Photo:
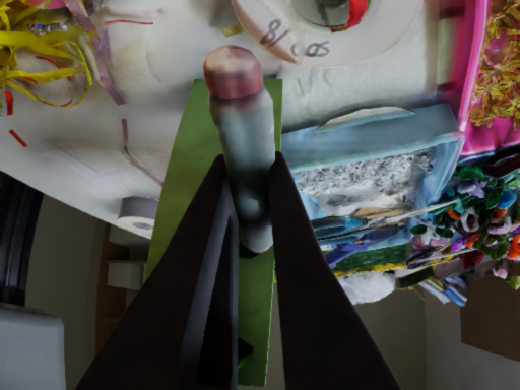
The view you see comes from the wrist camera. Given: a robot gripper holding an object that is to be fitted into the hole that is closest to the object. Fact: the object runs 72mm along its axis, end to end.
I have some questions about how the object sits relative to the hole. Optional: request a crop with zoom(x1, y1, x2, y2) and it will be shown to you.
zoom(200, 130, 350, 280)
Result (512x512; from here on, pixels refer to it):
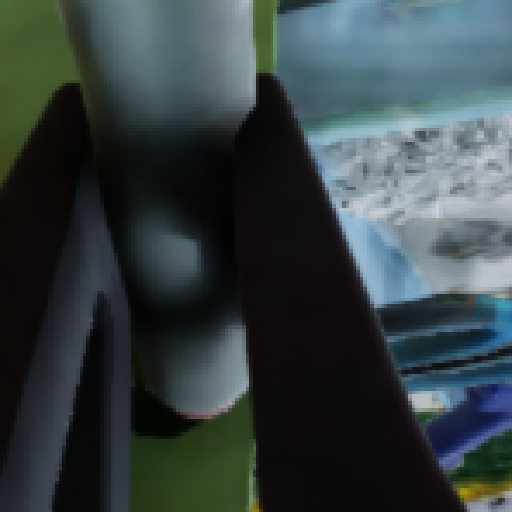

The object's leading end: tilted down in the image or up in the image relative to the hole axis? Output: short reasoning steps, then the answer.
Leading end at (203, 394)
50 mm back along its center line: (150, 42)
If it were straight, that would be at (169, 201)
The difference has a component of 171.4 px up in the image
At about 14.41 px/mm, that's 171.4 / 14.41 = 11.9 mm
Its rear end leans asin(11.9 / 50) = 14° that way, so its leading end points down in the image
Answer: down

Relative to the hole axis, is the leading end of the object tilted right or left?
right

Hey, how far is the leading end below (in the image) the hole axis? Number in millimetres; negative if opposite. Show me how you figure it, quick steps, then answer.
Leading end at (203, 394), hole at (160, 383)
Gap along the axis ≈ 0.9 mm
Pushed straight in, it lands at (203, 396)
Its miss has a component of 12.7 px down in the image
Scale that way ≈ 8.79 px/mm
Offset = 12.7 / 8.79 = 1.4 mm
Answer: 1.4
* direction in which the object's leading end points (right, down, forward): [0.07, 0.61, 0.79]
